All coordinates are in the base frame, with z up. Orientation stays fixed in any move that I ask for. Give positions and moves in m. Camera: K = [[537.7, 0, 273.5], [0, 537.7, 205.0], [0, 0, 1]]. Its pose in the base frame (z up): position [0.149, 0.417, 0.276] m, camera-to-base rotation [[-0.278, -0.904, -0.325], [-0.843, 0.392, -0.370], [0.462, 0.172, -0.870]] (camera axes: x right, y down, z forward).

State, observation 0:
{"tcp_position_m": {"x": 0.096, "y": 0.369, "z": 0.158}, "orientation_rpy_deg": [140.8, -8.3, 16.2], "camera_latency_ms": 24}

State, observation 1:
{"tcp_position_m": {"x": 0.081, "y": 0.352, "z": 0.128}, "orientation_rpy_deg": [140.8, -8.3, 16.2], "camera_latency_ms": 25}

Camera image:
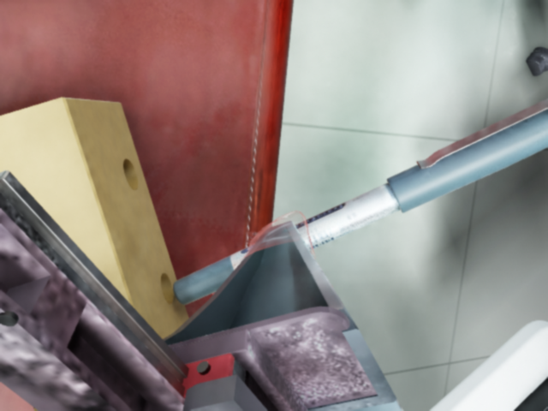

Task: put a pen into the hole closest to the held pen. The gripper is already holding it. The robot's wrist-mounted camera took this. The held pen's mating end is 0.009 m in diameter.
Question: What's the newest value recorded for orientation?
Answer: [140.8, -8.3, 16.2]
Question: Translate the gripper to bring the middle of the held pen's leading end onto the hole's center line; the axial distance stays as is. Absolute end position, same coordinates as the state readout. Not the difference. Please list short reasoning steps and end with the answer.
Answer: Now at {"x": 0.081, "y": 0.352, "z": 0.128}
Move by {"x": 0.001, "y": -0.002, "z": -0.003}
x: 0.081 + 0.001 = 0.082
y: 0.352 - 0.002 = 0.350
z: 0.128 - 0.003 = 0.125
Final answer: {"x": 0.082, "y": 0.350, "z": 0.125}
